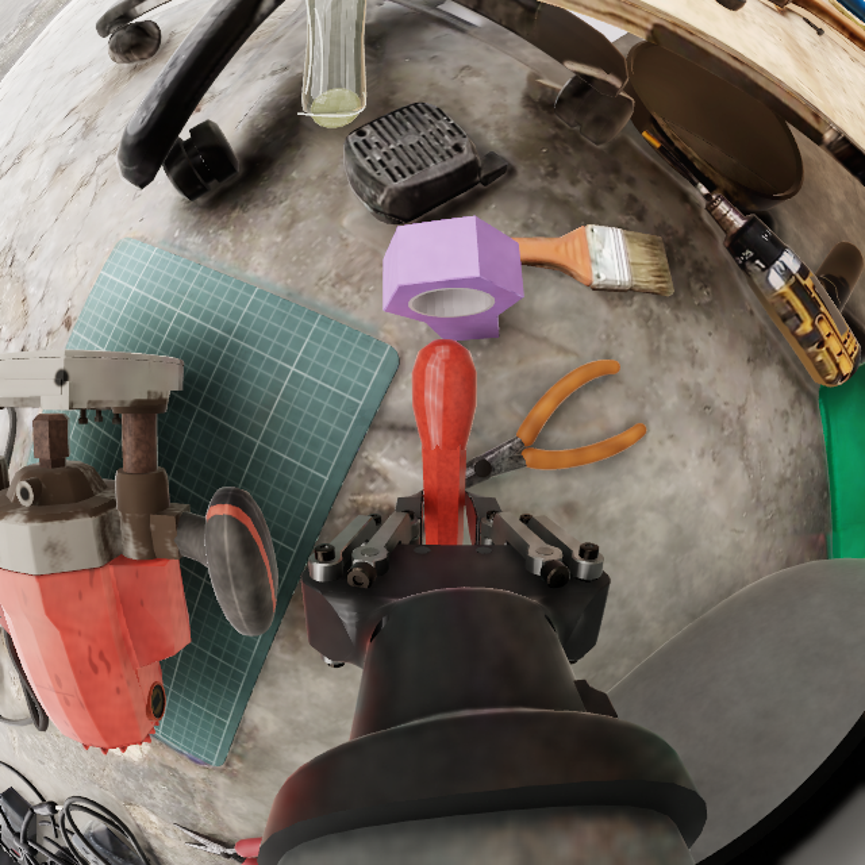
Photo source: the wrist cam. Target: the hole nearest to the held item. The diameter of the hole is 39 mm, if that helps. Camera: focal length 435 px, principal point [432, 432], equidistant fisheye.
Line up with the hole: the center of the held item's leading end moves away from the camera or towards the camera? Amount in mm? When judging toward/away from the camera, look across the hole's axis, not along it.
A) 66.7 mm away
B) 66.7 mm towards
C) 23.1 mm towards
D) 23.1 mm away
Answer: C
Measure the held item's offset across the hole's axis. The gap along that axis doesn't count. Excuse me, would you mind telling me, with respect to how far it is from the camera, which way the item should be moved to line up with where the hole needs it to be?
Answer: Nearer the camera
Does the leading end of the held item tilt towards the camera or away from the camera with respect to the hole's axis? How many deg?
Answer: Towards, 1 degree
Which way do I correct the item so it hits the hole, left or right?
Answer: right
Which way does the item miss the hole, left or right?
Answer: left
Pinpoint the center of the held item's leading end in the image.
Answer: [444, 342]
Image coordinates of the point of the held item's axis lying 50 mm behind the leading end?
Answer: [444, 435]
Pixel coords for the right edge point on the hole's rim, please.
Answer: [491, 302]
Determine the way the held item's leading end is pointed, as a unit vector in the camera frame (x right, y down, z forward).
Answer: [0.00, -1.00, 0.04]
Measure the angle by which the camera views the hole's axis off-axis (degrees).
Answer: 70 degrees
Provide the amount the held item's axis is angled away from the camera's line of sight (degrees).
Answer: 76 degrees
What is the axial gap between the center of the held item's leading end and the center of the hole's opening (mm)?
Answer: 13.6 mm
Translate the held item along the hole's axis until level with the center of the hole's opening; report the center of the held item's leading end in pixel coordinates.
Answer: [443, 318]
